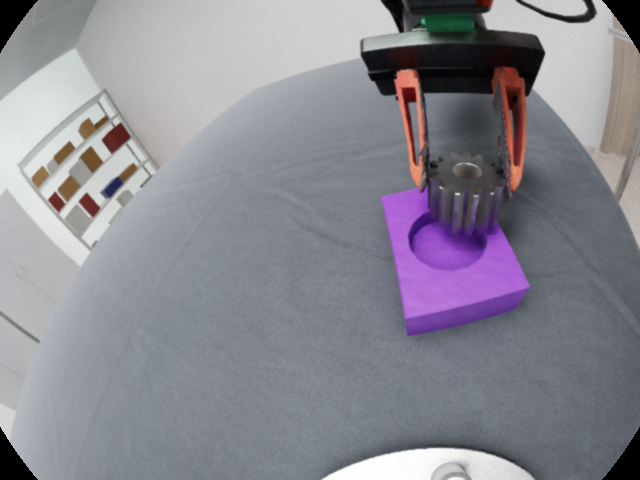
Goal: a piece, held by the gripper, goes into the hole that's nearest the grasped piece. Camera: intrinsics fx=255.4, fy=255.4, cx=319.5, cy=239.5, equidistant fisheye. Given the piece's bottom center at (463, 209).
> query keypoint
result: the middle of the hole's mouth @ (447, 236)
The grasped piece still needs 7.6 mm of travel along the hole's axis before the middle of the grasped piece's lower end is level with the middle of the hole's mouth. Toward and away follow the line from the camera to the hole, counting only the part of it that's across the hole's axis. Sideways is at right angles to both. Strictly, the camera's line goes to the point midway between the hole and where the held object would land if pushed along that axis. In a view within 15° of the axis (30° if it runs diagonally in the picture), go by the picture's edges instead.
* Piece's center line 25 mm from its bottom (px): (467, 171)
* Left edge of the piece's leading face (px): (428, 206)
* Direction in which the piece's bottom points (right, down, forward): [0.28, 0.68, 0.67]
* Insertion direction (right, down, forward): [0.34, 0.64, 0.69]
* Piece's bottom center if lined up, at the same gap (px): (448, 226)
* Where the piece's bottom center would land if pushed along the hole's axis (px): (463, 218)
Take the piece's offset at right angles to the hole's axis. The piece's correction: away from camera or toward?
Toward the camera.
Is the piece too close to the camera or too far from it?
Too far
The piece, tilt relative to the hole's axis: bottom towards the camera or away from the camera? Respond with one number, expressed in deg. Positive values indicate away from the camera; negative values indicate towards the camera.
-3.6
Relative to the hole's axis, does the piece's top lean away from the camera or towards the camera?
Away
